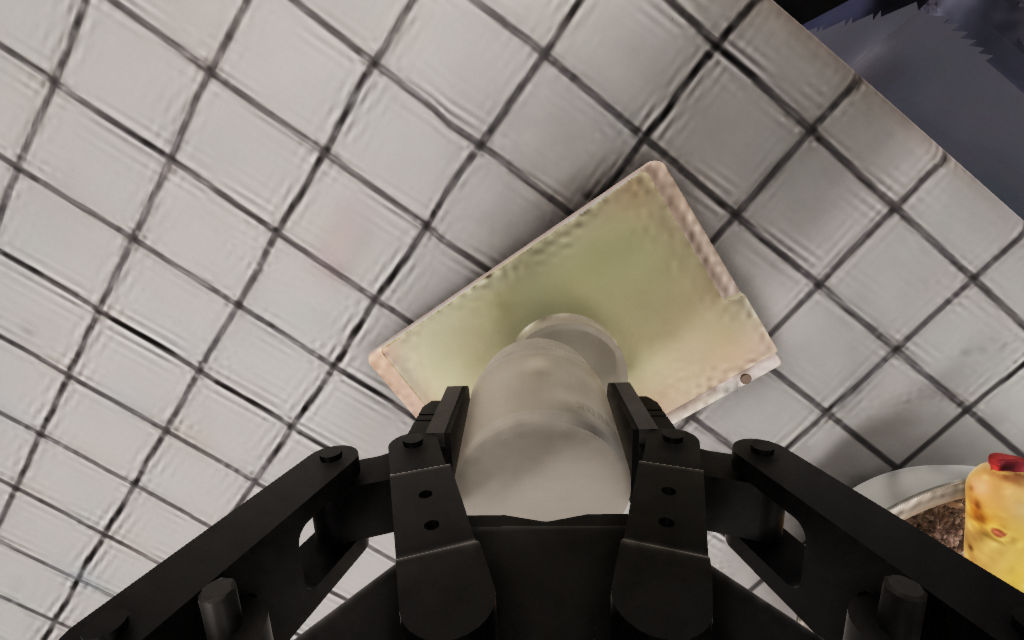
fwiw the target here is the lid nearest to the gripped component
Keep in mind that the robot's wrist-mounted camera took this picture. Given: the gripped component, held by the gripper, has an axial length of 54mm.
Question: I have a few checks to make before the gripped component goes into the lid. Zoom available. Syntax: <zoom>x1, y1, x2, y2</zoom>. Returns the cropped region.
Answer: <zoom>330, 240, 640, 550</zoom>
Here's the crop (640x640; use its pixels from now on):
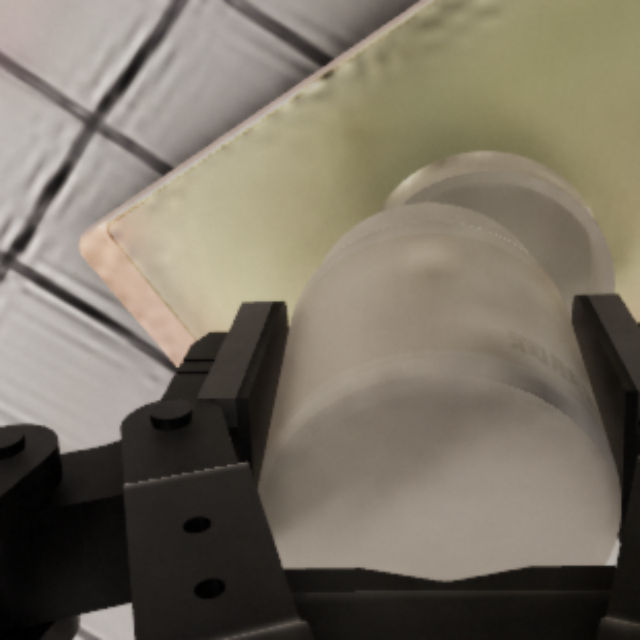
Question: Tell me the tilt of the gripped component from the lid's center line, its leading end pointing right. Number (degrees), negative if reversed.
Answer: +1
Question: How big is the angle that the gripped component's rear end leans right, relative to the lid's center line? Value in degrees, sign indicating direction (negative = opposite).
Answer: -1
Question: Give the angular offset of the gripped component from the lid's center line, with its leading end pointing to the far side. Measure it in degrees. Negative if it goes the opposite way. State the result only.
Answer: -5
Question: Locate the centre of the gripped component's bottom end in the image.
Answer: [427, 307]
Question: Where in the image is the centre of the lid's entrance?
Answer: [488, 290]
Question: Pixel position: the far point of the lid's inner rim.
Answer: [500, 391]
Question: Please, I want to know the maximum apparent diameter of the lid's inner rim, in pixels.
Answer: 230 px
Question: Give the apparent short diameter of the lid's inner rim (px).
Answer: 207 px
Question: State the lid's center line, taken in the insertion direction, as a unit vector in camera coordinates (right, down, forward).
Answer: [0.02, -0.31, 0.95]
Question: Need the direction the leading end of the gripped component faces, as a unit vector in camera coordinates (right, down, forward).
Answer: [0.02, -0.38, 0.92]
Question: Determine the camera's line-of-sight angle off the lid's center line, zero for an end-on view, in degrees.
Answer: 26°
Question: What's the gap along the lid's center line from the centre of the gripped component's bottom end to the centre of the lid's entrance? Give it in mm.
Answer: 5.6 mm
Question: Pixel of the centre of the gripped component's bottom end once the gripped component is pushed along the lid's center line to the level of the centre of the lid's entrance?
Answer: [426, 294]
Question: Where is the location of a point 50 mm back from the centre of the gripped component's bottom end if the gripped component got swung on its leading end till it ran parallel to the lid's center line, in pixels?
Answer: [438, 480]
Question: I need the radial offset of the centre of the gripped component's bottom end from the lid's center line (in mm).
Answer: 11.4 mm
